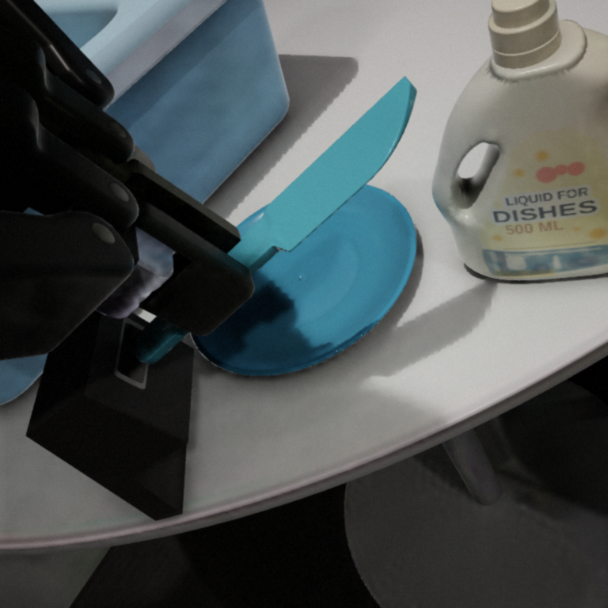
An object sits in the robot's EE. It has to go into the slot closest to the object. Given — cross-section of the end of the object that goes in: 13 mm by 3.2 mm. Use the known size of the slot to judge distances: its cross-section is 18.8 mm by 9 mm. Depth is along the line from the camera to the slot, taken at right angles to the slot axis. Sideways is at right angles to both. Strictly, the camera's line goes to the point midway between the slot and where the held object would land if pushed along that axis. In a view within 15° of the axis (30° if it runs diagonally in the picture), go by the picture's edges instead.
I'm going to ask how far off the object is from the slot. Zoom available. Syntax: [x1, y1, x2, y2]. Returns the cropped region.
[90, 290, 210, 410]
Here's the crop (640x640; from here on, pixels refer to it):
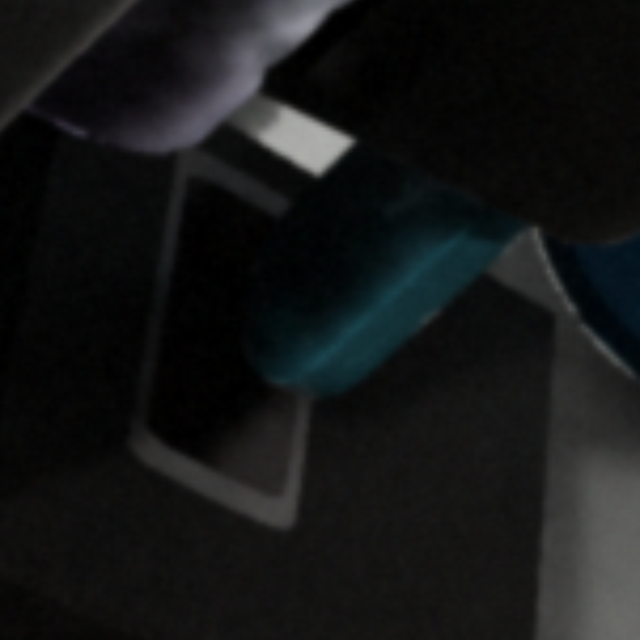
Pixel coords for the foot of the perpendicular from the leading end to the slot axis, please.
[252, 321]
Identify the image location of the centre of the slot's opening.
[235, 333]
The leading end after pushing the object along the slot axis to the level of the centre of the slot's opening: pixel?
[244, 361]
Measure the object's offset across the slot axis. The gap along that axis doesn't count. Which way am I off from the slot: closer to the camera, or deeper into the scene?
Closer to the camera.
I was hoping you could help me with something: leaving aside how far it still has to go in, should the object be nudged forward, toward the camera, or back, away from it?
back
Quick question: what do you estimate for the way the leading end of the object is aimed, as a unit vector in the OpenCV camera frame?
[-0.72, 0.61, 0.32]
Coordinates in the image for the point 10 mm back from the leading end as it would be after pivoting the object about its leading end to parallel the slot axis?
[381, 262]
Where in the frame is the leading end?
[261, 349]
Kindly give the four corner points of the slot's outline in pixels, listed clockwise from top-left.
[189, 167], [319, 240], [284, 506], [143, 435]
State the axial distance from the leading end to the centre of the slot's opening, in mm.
1 mm
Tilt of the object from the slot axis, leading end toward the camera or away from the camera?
Toward
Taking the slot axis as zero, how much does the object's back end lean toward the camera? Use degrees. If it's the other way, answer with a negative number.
-8
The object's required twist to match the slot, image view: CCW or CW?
CW
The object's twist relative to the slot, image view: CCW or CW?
CCW
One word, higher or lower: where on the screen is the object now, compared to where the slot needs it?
lower
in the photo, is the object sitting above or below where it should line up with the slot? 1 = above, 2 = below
2
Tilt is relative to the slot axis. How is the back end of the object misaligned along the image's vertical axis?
Tilted up
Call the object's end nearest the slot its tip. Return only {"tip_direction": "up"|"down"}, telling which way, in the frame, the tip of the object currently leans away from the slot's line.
{"tip_direction": "down"}
